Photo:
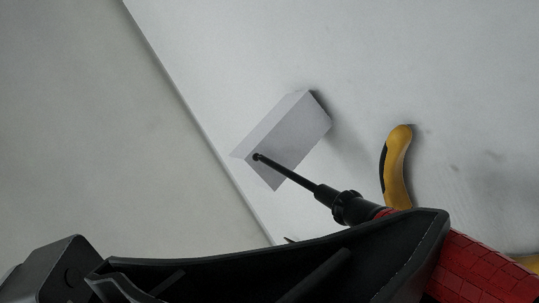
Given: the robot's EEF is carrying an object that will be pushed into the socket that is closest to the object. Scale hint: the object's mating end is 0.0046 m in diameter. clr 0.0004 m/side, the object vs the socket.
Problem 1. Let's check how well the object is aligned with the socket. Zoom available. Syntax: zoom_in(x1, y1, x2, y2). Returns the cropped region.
zoom_in(210, 100, 310, 200)
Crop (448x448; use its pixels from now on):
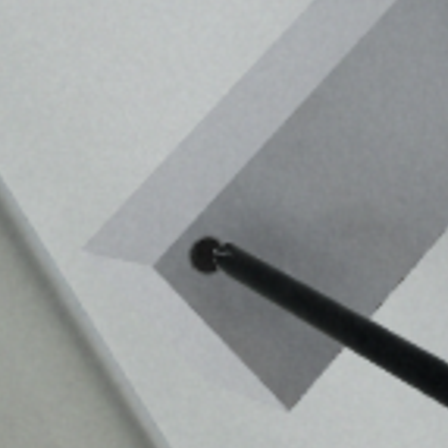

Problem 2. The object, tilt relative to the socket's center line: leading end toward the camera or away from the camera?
toward

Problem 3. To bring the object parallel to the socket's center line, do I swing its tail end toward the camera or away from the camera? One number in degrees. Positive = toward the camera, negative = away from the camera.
5
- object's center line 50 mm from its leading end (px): (396, 356)
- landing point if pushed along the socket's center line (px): (190, 246)

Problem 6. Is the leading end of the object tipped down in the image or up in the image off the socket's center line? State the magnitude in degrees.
up, 10°

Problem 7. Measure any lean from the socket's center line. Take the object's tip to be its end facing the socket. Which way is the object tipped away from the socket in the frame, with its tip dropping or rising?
rising
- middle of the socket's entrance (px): (207, 255)
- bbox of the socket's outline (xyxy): [191, 237, 223, 273]
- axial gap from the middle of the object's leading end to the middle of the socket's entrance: 10.3 mm
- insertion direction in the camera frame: [-0.42, -0.06, 0.91]
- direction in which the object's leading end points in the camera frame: [-0.46, -0.24, 0.86]
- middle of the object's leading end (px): (216, 251)

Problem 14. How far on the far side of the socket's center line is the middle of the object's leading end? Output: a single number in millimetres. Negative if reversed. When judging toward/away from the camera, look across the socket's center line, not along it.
-3.1

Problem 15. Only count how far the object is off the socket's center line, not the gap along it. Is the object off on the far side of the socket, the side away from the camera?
No
